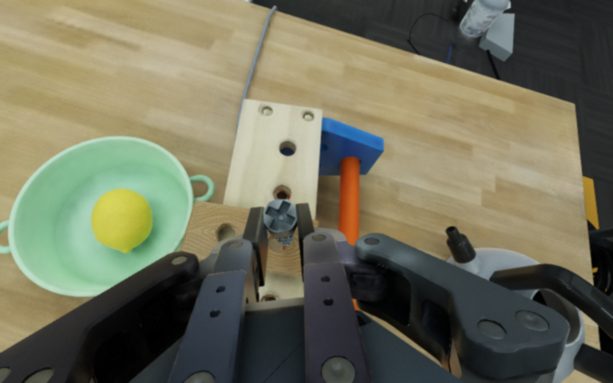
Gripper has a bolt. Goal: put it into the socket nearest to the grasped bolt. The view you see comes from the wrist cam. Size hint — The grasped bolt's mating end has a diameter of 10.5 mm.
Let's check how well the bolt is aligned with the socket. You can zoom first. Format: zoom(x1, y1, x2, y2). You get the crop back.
zoom(240, 190, 340, 290)
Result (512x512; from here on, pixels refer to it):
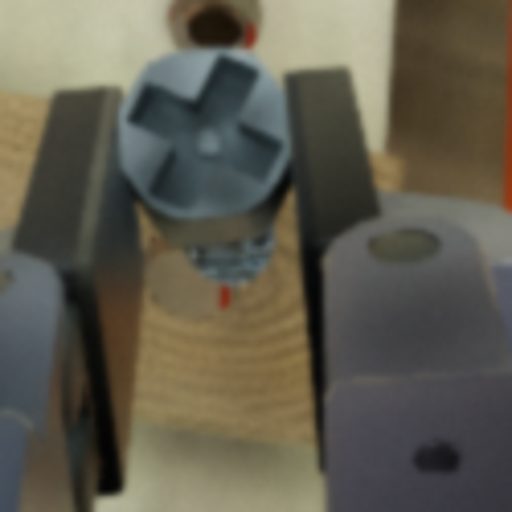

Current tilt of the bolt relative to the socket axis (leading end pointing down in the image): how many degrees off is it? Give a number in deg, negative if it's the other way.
0

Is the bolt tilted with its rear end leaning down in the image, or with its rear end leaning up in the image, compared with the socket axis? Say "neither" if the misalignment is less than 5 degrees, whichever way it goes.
neither

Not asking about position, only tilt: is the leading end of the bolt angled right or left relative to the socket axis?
right

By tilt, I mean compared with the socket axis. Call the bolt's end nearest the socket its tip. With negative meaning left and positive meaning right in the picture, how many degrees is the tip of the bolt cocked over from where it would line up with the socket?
6°

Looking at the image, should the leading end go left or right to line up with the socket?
left
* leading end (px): [233, 254]
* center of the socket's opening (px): [194, 267]
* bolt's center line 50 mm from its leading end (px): [206, 138]
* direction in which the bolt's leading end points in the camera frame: [-0.01, 0.38, 0.93]
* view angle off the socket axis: 12 degrees

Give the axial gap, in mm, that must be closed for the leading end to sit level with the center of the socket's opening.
Hard to tell when looking along the axis: about 0 to 15 mm. A look from the side would settle it.
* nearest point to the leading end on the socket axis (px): [197, 250]
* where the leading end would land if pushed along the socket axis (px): [229, 271]
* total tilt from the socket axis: 6 degrees
